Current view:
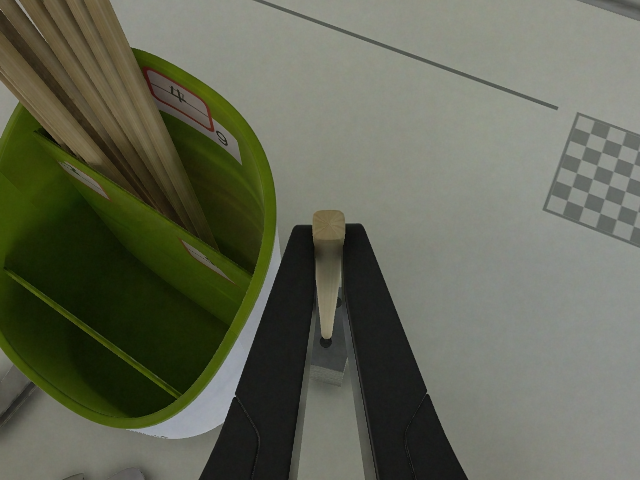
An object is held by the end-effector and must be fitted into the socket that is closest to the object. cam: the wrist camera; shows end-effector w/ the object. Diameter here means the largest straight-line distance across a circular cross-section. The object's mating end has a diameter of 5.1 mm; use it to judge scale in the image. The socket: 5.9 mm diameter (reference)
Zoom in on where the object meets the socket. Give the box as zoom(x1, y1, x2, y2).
zoom(280, 290, 380, 390)
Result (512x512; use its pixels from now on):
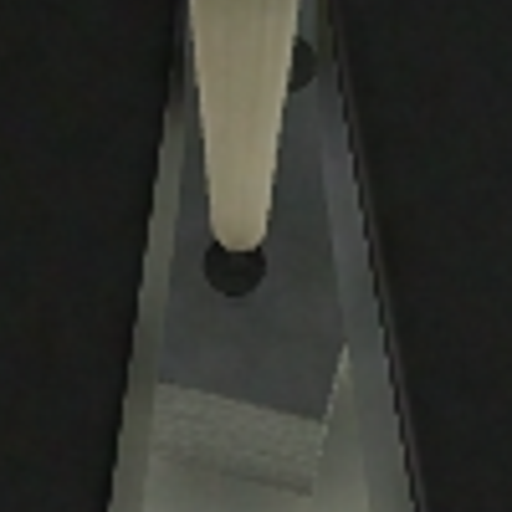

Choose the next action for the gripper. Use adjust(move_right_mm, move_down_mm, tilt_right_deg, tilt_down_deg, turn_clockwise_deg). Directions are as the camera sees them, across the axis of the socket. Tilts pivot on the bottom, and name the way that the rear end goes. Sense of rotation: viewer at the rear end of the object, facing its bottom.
adjust(-0.4, 2.8, 1, -7, 0)

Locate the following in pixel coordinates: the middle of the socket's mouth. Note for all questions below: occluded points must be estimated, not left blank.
(234, 264)

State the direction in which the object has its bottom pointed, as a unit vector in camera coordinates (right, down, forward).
[0.01, 0.24, 0.97]

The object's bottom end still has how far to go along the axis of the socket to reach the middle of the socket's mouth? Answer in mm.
Hard to tell when looking along the axis: about 0 to 17 mm. A side view would help.

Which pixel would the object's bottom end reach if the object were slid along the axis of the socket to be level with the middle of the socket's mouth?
(238, 235)

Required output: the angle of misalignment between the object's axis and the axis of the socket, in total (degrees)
7°
